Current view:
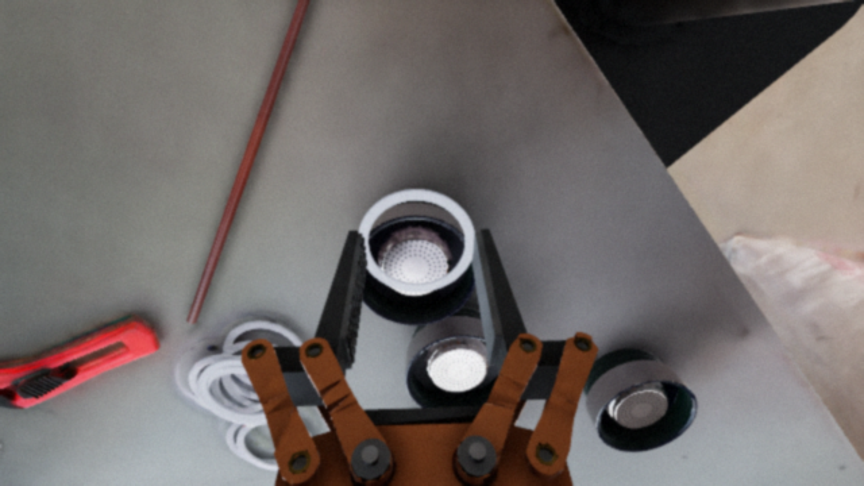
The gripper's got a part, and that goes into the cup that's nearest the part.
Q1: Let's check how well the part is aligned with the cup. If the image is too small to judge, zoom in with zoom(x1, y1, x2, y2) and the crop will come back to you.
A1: zoom(230, 50, 550, 370)
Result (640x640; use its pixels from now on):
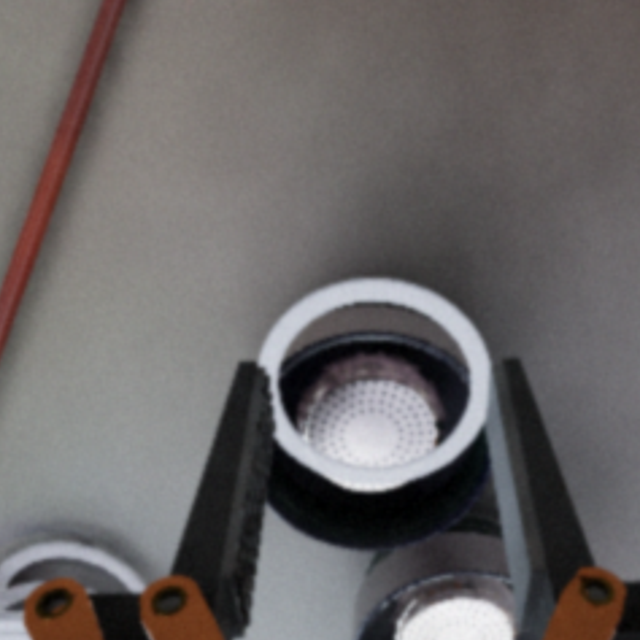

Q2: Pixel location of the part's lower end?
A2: (374, 386)

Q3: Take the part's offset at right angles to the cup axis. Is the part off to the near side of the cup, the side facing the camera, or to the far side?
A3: near

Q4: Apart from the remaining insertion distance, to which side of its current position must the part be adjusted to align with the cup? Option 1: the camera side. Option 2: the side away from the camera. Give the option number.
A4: 2

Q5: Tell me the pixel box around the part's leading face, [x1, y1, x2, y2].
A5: [257, 277, 491, 481]

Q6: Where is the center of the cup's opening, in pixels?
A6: (371, 449)

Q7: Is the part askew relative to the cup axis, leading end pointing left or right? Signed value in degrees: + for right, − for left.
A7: 1

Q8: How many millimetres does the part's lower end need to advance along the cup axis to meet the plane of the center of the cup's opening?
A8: 4.9 mm

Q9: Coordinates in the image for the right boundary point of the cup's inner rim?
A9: (492, 446)

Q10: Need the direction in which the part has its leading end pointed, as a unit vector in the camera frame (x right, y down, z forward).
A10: [-0.02, -0.50, 0.87]

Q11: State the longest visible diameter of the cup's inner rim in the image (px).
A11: 242 px

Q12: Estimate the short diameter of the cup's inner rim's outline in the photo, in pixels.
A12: 209 px

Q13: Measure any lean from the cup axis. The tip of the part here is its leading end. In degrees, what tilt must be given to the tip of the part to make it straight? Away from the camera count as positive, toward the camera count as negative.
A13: +5°

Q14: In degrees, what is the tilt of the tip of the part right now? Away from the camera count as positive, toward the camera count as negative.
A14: -5°

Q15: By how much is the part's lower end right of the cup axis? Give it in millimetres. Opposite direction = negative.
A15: 1.1

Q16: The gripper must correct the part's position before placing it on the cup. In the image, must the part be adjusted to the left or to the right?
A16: To the left

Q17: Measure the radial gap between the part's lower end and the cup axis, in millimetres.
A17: 20.9 mm
